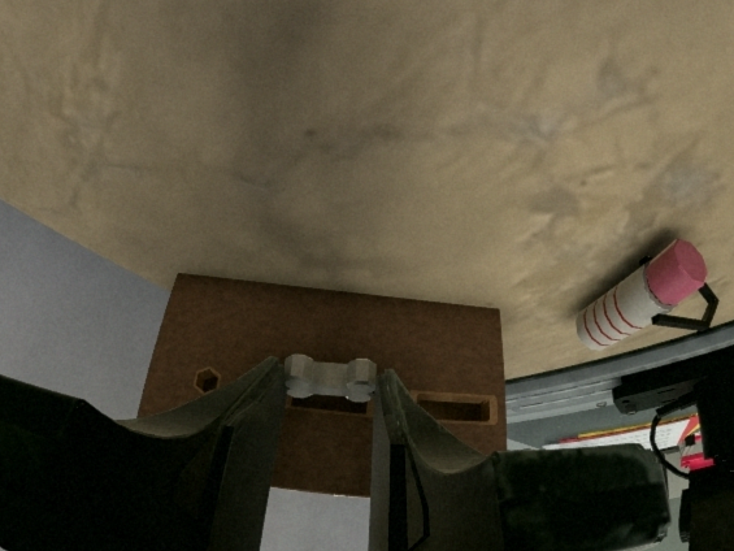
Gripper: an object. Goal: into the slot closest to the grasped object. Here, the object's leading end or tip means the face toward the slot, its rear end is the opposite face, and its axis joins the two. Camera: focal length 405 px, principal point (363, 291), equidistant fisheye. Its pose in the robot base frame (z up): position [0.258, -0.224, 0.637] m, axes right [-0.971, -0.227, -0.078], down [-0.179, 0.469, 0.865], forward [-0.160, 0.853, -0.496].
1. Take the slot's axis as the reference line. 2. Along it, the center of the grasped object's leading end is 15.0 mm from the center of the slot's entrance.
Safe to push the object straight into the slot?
No. Swing the object's rear end 9 degrees toward the bottom of the picture, pivoting on its leading end. Then slide it straight in.

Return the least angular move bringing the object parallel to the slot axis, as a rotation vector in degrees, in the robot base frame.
[-9, -1, -2]

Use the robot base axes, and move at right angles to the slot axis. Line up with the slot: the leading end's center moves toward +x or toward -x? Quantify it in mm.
-x, 0.1 mm

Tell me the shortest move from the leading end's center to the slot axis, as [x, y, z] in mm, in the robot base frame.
[-0.1, 0.0, -0.4]

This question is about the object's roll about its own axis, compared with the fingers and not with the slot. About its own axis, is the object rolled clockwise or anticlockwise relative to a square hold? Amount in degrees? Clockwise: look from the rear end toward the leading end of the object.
anticlockwise, 1 degree
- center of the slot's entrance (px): (329, 397)
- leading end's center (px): (329, 388)
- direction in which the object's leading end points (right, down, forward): [-0.08, 0.62, 0.78]
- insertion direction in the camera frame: [-0.09, 0.49, 0.87]
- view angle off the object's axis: 24 degrees
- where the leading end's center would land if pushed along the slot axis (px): (329, 398)
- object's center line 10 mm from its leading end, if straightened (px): (330, 381)
